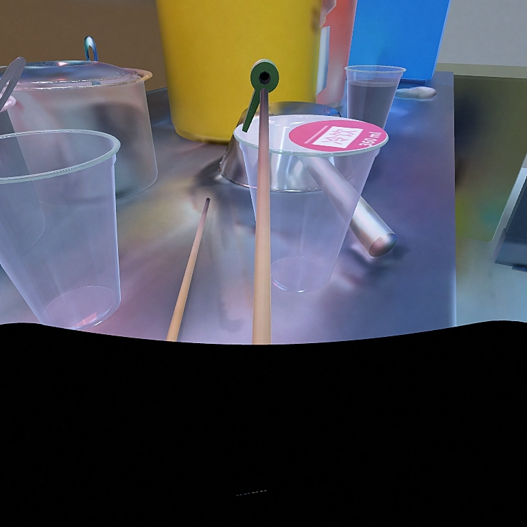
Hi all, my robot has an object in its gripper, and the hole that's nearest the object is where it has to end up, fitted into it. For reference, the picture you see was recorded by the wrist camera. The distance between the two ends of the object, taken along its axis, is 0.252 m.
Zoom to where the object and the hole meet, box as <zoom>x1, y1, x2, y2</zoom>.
<zoom>200, 40, 300, 140</zoom>
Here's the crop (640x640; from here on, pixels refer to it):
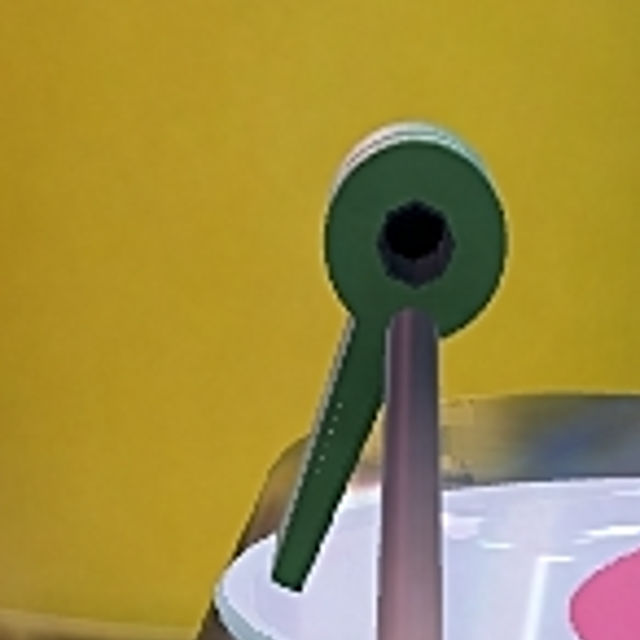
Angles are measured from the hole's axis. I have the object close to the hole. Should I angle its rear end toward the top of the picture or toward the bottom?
Top
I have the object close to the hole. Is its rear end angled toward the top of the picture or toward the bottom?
Bottom
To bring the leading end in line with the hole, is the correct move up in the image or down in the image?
Up
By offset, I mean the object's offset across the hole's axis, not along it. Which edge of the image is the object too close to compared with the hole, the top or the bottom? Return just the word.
bottom
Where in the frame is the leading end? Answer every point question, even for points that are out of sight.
(412, 332)
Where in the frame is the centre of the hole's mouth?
(415, 244)
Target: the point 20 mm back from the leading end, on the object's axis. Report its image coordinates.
(411, 454)
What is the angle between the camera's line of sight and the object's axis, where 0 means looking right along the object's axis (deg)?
28°
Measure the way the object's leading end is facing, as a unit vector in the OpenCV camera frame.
[0.01, -0.80, 0.60]
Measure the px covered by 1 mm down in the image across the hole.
11.9
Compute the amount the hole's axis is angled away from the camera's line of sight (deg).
7°
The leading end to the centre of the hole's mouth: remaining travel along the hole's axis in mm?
Hard to tell when looking along the axis: roughly 9 to 35 mm. A look from the side would help.
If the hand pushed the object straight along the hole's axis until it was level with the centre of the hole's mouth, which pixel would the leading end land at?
(410, 309)
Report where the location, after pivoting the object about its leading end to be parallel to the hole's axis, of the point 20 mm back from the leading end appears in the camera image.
(415, 372)
